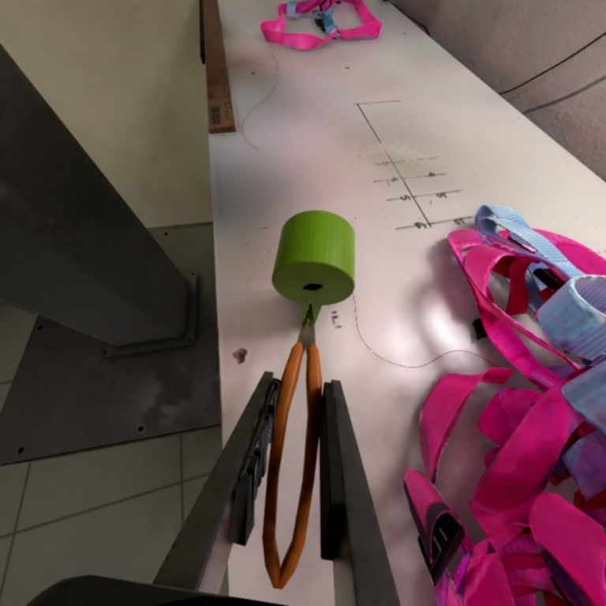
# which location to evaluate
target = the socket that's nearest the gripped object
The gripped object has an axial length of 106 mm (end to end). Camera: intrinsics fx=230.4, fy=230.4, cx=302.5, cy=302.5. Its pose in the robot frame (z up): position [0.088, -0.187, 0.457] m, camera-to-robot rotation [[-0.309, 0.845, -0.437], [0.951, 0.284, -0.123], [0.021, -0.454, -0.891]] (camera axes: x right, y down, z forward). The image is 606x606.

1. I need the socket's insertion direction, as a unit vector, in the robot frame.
[-0.98, -0.20, 0.00]
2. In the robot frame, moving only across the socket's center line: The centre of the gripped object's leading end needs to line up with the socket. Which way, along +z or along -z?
+z
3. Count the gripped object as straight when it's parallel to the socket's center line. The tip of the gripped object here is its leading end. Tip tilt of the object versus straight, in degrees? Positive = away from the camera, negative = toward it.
+7°
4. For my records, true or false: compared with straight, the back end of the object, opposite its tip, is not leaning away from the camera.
True
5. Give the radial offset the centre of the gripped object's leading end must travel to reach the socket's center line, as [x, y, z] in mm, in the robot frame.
[0.0, 0.0, 8.1]
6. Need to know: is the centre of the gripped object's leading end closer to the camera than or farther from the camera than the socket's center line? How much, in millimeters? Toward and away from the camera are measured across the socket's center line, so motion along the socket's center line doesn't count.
Farther, 8.1 mm
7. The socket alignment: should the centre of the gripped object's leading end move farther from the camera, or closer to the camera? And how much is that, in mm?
Closer, 8.1 mm
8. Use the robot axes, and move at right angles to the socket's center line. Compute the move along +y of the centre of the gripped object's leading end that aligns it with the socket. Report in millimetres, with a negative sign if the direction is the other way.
0.0
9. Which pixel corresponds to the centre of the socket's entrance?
[312, 287]
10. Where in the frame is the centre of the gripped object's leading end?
[310, 301]
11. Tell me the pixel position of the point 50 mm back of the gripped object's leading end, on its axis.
[300, 394]
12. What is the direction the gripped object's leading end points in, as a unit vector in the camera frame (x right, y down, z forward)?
[0.11, -0.83, 0.55]
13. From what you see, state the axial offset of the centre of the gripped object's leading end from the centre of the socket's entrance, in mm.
4.8 mm
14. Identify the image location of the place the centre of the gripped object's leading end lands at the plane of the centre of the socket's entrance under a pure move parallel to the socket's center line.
[311, 294]
